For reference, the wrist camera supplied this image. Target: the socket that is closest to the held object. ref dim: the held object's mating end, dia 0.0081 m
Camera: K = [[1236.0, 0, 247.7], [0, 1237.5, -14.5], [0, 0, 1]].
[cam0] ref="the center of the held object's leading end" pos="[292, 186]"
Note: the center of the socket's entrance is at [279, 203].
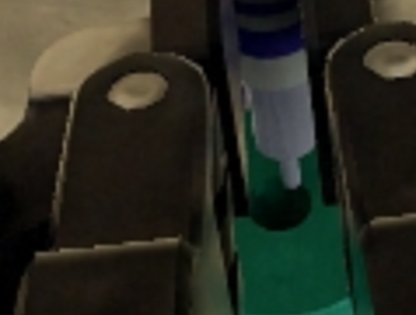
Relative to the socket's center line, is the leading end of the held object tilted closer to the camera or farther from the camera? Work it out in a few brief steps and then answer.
Leading end at [292, 186]
20 mm back along its center line: [277, 67]
If it were straight, that would be at [283, 88]
The difference has a component of 23.5 px farther from the camera
At about 6.05 px/mm, that's 23.5 / 6.05 = 3.9 mm
Its tail end leans asin(3.9 / 20) = 11° that way, so its leading end points closer to the camera
Answer: closer

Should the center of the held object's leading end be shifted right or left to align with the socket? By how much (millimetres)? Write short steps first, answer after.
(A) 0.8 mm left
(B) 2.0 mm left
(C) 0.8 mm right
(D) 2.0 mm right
Leading end at [292, 186], socket at [279, 203]
Gap along the axis ≈ 3.7 mm
Pushed straight in, it lands at [293, 202]
Its miss has a component of 14.6 px right
Scale that way ≈ 7.31 px/mm
Offset = 14.6 / 7.31 = 2.0 mm
Answer: B

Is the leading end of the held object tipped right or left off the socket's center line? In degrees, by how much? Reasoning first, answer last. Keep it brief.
Leading end at [292, 186]
20 mm back along its center line: [277, 67]
If it were straight, that would be at [283, 88]
The difference has a component of 4.2 px left
At about 8.03 px/mm, that's 4.2 / 8.03 = 0.5 mm
Its tail end leans asin(0.5 / 20) = 1° that way, so its leading end points right
Answer: right, 1°

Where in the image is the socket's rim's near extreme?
[281, 231]

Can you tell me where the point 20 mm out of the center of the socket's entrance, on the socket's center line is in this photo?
[269, 109]

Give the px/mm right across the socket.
7.3

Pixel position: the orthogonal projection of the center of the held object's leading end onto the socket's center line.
[277, 187]
